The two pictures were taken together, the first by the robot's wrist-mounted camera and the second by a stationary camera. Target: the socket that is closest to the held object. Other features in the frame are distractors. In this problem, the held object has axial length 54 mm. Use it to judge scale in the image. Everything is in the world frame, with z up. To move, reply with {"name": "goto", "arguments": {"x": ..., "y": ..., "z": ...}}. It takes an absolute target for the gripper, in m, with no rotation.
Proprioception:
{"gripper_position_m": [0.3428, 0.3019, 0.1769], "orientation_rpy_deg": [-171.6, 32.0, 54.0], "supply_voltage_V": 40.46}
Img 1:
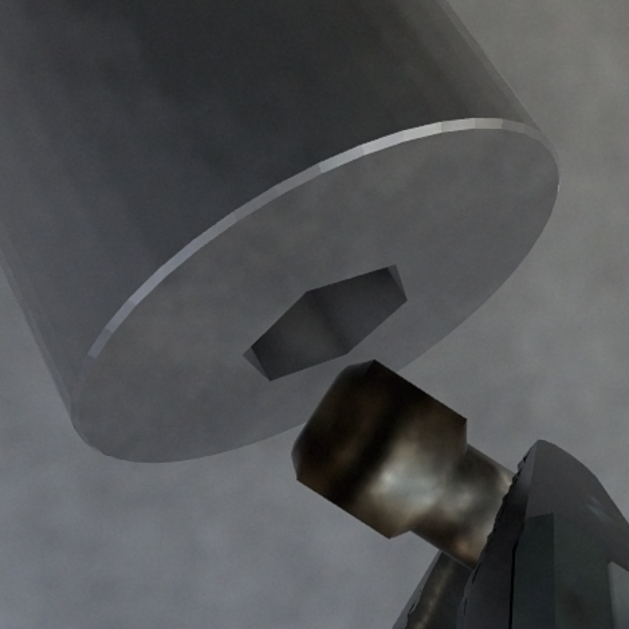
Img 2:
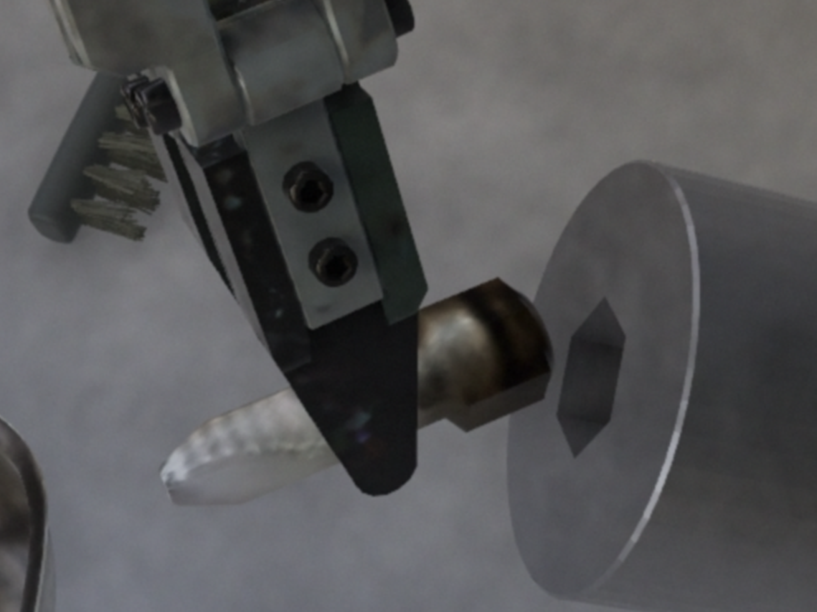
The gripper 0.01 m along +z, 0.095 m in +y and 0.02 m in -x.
{"name": "goto", "arguments": {"x": 0.3228, "y": 0.3969, "z": 0.1869}}

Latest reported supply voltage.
40.46 V
